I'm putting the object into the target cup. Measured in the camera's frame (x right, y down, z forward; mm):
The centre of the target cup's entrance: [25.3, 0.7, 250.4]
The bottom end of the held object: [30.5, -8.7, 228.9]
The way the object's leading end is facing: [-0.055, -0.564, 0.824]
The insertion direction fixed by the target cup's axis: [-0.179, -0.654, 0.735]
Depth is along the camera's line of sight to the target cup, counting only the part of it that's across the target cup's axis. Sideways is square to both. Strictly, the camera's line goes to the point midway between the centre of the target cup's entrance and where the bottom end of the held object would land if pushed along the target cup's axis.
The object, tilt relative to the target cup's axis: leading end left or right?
right
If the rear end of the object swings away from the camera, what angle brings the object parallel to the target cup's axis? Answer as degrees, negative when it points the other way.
9
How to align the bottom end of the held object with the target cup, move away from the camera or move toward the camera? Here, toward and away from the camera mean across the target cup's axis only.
away
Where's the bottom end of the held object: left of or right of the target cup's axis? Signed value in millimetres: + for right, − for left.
11
